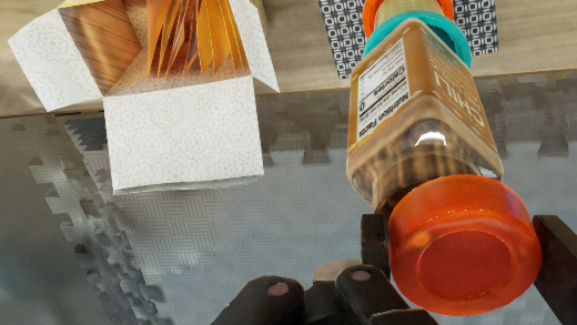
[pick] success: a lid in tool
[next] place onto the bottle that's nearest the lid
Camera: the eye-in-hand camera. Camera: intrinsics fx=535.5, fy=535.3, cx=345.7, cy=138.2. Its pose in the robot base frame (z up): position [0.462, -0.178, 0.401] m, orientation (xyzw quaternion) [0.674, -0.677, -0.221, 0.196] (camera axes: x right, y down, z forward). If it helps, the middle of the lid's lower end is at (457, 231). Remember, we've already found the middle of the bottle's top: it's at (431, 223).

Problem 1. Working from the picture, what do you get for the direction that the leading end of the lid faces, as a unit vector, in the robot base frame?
[-0.04, 0.02, -1.00]
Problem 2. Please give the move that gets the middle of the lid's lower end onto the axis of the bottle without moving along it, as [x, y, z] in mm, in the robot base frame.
[1.0, 8.0, 0.0]
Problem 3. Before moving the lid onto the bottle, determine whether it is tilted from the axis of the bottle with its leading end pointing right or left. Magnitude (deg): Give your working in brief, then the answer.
Leading end at (457, 231)
10 mm back along its center line: (462, 254)
If it were straight, that would be at (462, 255)
The difference has a component of 0.9 px right
At about 3.43 px/mm, that's 0.9 / 3.43 = 0.3 mm
Its back end leans asin(0.3 / 10) = 2° that way, so its leading end points left
Final answer: Left, 2 deg
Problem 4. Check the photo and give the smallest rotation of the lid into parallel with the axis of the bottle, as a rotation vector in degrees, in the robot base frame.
[-1, -2, 0]
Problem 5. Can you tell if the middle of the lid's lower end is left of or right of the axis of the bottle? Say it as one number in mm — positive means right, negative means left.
7.6
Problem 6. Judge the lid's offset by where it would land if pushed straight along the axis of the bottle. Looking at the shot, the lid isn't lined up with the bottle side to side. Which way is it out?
Right
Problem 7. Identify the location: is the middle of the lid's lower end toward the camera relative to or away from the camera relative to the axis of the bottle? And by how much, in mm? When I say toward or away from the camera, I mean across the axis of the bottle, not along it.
Away, 2.6 mm
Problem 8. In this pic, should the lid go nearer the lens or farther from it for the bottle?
Nearer
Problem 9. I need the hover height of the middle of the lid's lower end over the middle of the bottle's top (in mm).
2.4 mm
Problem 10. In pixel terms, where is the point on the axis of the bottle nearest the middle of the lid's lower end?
(431, 228)
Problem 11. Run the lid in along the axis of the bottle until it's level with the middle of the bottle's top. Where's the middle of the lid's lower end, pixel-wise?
(456, 226)
